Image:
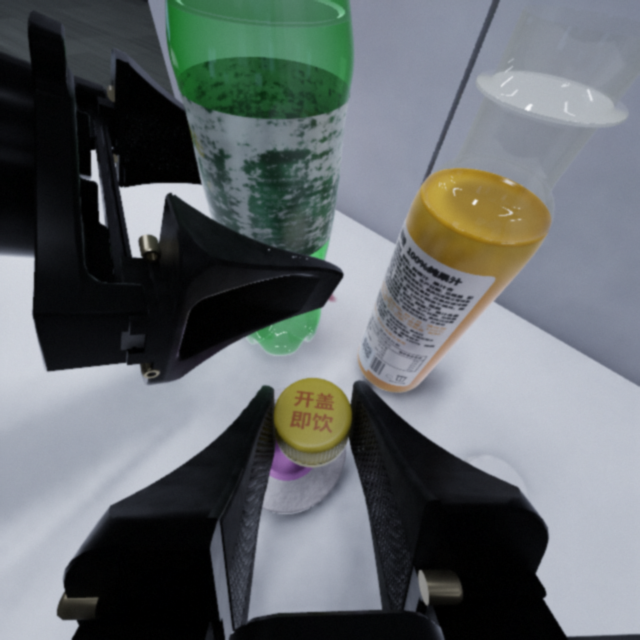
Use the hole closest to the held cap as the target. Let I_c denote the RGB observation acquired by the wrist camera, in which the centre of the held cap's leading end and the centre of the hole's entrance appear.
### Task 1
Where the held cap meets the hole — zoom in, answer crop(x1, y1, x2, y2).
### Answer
crop(190, 350, 370, 530)
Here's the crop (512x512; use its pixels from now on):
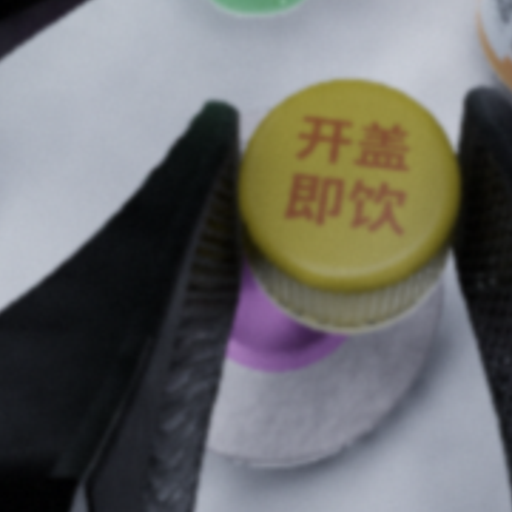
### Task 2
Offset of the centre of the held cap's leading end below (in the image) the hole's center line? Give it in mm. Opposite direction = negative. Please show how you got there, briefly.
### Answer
Lower end at [348, 222], hole at [280, 265]
Gap along the axis ≈ 58.1 mm
Pushed straight in, it lands at [333, 298]
Its miss has a component of 32.1 px toward the bottom of the picture
Scale that way ≈ 5.21 px/mm
Offset = 32.1 / 5.21 = 6.2 mm
So: 6.2
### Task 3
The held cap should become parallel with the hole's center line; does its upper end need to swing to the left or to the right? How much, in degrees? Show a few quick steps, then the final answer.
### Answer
Lower end at [348, 222]
10 mm back along its center line: [349, 193]
If it were straight, that would be at [351, 202]
The difference has a component of 2.4 px to the left
At about 7.26 px/mm, that's 2.4 / 7.26 = 0.3 mm
Its upper end leans asin(0.3 / 10) = 2° that way, so its lower end points to the right
So: Right, 2°
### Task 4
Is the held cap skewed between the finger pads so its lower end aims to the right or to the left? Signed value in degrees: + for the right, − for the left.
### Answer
1
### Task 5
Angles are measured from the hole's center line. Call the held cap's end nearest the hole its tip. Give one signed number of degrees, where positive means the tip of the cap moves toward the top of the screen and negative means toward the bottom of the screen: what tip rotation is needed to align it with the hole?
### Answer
7
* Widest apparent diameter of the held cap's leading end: 209 px
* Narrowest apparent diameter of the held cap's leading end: 207 px
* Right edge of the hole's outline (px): [359, 266]
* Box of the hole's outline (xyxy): [200, 186, 358, 353]
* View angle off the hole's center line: 12°
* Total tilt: 7°
